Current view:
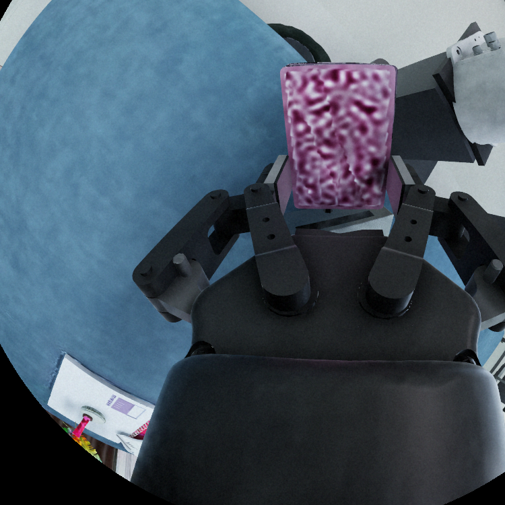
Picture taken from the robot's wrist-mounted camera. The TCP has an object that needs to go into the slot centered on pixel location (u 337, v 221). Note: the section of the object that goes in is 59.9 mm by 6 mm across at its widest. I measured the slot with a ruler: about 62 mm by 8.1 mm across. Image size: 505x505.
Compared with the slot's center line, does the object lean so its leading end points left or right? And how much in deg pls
3° right
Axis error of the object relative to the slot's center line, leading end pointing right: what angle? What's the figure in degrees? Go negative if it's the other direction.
3
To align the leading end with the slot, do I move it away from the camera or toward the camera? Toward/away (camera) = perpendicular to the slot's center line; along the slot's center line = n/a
Away
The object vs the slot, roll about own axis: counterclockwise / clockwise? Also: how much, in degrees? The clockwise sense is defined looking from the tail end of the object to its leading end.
28° clockwise
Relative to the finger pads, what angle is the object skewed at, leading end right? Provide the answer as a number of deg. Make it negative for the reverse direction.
-1
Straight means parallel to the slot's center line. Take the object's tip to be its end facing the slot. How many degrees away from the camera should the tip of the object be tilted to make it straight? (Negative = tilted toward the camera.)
-6°
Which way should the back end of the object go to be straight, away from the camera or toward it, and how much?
Away from the camera, 6 degrees.
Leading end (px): (338, 206)
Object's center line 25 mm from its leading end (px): (339, 174)
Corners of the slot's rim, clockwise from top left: (294, 227), (369, 210), (374, 215), (298, 233)
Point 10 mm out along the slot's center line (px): (338, 209)
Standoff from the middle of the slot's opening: 16.0 mm
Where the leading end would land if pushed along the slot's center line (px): (336, 225)
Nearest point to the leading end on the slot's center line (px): (339, 202)
